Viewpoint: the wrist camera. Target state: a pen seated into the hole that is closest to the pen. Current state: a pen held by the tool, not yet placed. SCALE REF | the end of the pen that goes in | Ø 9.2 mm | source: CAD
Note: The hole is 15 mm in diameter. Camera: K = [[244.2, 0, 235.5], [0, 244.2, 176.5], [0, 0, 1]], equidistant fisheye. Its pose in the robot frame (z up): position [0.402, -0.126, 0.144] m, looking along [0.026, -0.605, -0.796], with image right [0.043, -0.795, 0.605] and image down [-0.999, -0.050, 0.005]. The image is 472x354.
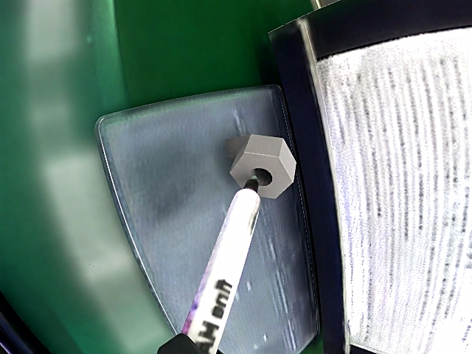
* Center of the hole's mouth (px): (260,177)
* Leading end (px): (254,176)
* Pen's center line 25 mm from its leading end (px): (245,206)
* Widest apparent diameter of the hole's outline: 24 px
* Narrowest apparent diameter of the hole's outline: 17 px
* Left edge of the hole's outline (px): (248,173)
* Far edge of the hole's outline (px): (257,185)
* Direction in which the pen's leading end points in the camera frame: [0.27, -0.67, 0.70]
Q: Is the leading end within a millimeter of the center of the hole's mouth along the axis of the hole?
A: Yes
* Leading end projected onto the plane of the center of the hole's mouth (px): (254,176)
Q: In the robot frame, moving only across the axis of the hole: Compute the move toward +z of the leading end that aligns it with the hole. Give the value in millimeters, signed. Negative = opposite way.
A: 3
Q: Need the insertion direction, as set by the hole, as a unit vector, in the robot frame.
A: [0.69, -0.60, -0.39]
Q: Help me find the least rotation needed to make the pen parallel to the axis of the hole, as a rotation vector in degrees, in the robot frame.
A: [0, 0, 0]
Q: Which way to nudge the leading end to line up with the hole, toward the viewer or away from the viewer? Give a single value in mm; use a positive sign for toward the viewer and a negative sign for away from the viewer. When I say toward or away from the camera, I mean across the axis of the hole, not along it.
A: 1
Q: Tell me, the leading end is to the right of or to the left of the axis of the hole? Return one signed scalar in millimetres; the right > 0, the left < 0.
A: -4
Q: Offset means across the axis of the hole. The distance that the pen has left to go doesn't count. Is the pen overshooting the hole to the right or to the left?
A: left
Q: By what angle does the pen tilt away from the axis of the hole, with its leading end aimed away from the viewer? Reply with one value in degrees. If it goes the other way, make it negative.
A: 0
